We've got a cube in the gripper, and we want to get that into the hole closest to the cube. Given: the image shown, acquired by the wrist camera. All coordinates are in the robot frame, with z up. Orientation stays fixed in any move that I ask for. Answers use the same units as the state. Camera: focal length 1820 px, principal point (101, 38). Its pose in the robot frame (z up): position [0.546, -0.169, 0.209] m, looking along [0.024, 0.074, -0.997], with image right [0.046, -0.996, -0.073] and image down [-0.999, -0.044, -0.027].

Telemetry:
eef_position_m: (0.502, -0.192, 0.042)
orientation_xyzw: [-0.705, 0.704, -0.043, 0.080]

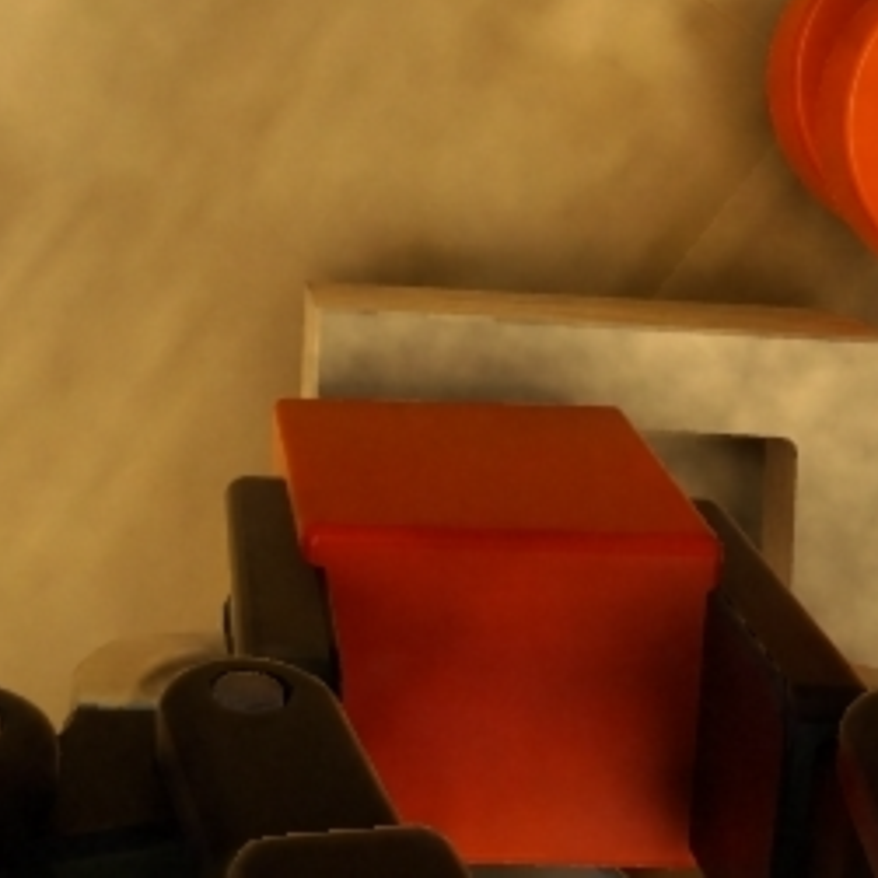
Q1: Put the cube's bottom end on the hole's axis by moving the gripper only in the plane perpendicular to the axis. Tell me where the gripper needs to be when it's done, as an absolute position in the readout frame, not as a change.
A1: (0.496, -0.207, 0.042)
